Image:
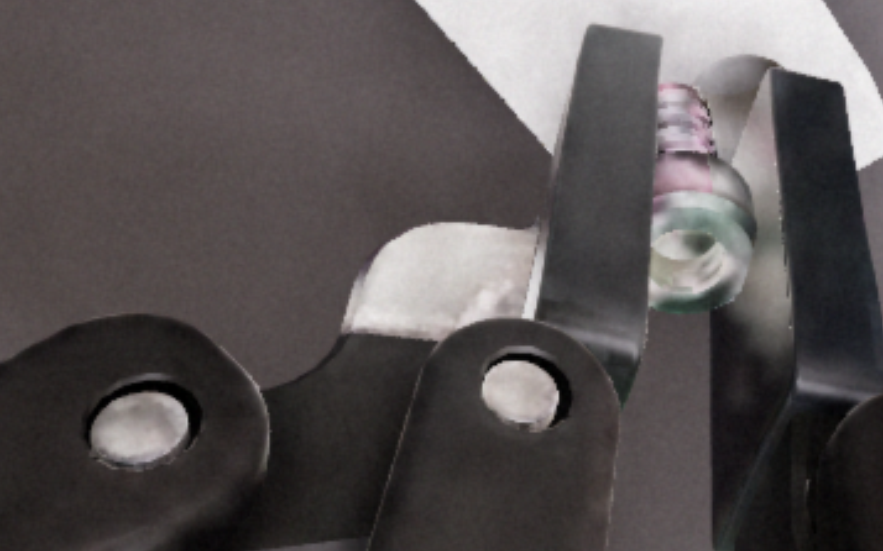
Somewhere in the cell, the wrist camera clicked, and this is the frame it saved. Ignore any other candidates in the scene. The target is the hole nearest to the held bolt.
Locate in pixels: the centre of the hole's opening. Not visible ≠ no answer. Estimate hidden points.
(742, 103)
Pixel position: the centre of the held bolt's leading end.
(672, 116)
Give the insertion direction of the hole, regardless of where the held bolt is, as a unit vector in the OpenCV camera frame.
[-0.02, -0.52, 0.85]
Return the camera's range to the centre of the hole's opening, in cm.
11.0 cm
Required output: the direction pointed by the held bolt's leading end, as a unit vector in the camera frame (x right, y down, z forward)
[0.01, -0.48, 0.88]
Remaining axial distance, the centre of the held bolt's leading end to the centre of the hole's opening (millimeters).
1 mm
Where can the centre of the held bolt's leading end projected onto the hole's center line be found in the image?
(743, 108)
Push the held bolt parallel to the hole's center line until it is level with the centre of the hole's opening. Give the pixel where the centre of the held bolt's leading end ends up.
(671, 111)
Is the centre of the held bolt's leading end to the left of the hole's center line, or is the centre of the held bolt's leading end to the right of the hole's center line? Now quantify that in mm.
7 mm left
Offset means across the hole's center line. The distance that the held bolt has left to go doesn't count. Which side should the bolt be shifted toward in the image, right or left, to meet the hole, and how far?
Right, 7 mm
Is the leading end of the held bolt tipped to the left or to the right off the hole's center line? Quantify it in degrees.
1 deg right
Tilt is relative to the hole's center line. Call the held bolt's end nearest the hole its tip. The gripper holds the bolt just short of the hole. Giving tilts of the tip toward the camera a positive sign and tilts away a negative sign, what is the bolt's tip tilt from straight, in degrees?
-3°
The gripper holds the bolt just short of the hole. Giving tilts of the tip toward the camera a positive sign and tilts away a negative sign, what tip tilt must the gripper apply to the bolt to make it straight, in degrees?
+3°
